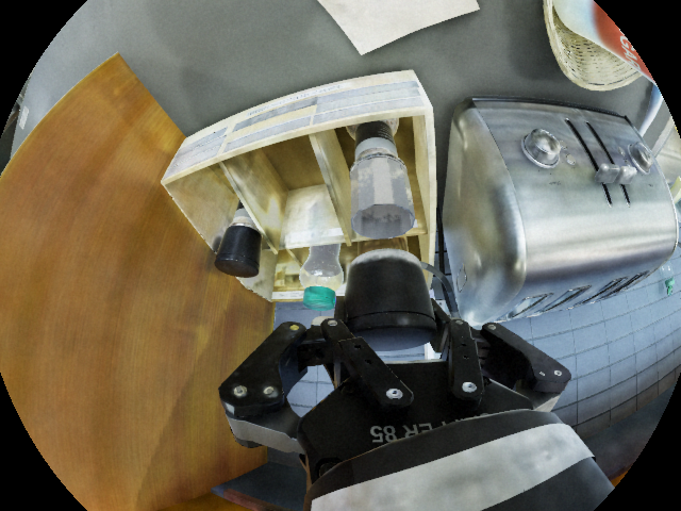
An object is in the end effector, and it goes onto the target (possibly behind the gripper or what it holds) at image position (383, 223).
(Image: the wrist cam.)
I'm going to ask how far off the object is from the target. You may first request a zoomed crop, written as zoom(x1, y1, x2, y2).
zoom(270, 180, 470, 380)
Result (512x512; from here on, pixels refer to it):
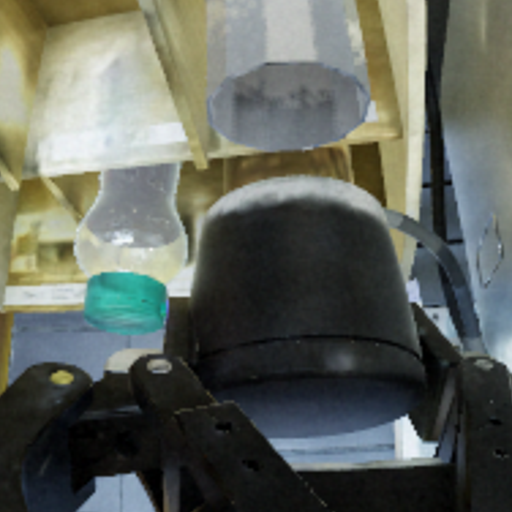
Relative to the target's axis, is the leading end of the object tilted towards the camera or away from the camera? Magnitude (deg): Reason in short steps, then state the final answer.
If it were straight, the object would be seen about 67° from end-on
It's seen about 59° from end-on
Its tail end leans 67 - 59 = 8° towards the camera, so its leading end points away from the camera
Final answer: Away, 8 degrees
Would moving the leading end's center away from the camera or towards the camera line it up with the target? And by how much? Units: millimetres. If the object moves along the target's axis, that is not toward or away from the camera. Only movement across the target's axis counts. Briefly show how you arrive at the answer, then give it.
Leading end at (293, 227), target at (288, 111)
Gap along the axis ≈ 36.3 mm
Pushed straight on, it lands at (286, 115)
Its miss has a component of 3.9 px away from the camera
Scale that way ≈ 1.84 px/mm
Offset = 3.9 / 1.84 = 2.1 mm
Final answer: Towards, 2.1 mm
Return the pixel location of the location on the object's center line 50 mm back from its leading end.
(300, 408)
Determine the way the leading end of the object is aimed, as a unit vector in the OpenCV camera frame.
[0.05, -0.83, 0.56]
